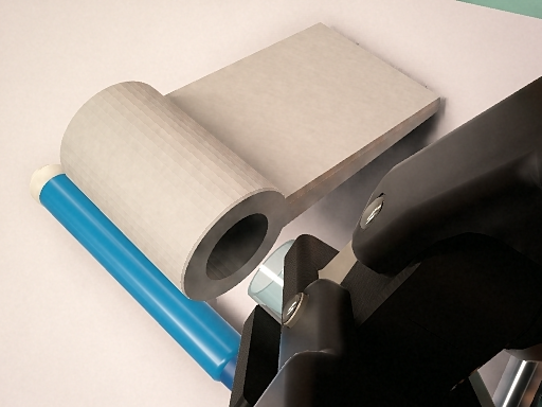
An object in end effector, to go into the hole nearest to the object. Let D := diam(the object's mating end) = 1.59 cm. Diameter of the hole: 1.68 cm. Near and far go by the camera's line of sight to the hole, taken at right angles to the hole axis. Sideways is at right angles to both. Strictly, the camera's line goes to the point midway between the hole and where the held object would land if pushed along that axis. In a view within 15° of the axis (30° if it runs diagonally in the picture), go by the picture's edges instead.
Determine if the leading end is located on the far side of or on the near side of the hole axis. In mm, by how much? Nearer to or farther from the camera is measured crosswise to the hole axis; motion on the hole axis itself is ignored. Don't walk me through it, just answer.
far side, 11.0 mm
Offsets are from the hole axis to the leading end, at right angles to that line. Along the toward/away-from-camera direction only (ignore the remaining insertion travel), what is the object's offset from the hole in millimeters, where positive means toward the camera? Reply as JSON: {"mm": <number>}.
{"mm": -11.0}
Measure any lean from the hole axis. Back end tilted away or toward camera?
away
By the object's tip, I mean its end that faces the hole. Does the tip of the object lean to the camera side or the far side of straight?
It leans to the camera side, by 6°.
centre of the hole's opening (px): (237, 247)
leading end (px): (272, 268)
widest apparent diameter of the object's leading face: 73 px
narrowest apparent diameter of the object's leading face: 20 px
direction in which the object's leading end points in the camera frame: [-0.73, -0.59, 0.34]
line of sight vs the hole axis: 64 degrees
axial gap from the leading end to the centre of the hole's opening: 4.2 mm
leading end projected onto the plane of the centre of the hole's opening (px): (259, 256)
